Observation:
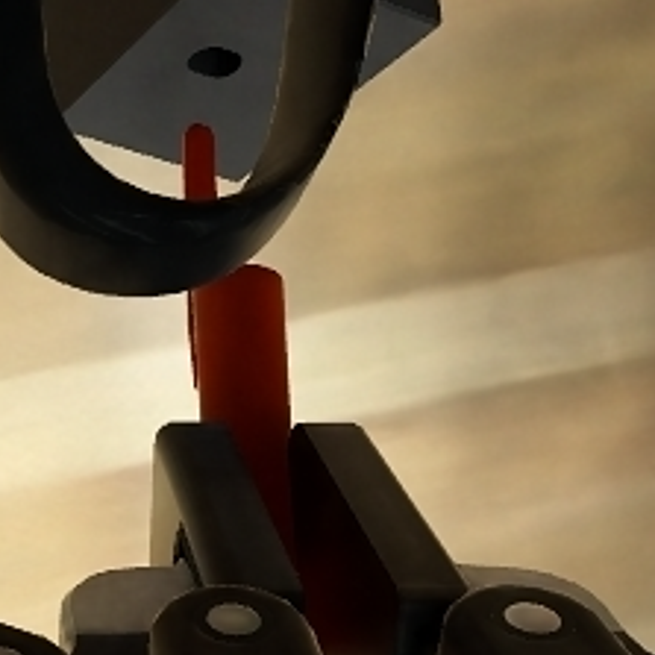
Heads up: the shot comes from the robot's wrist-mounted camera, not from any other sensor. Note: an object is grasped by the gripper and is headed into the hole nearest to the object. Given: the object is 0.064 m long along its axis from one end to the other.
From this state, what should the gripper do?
Move the object 2.4 mm right and 2.8 mm toward the camera. Then guide it straight in.

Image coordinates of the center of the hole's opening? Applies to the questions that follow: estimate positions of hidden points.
[215, 62]

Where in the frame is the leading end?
[198, 127]

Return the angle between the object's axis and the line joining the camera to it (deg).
56°

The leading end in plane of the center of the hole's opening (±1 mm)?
No

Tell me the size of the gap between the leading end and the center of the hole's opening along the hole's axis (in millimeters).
6.3 mm

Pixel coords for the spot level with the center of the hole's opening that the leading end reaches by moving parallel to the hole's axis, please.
[195, 79]

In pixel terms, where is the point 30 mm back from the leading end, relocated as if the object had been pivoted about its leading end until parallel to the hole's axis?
[214, 367]
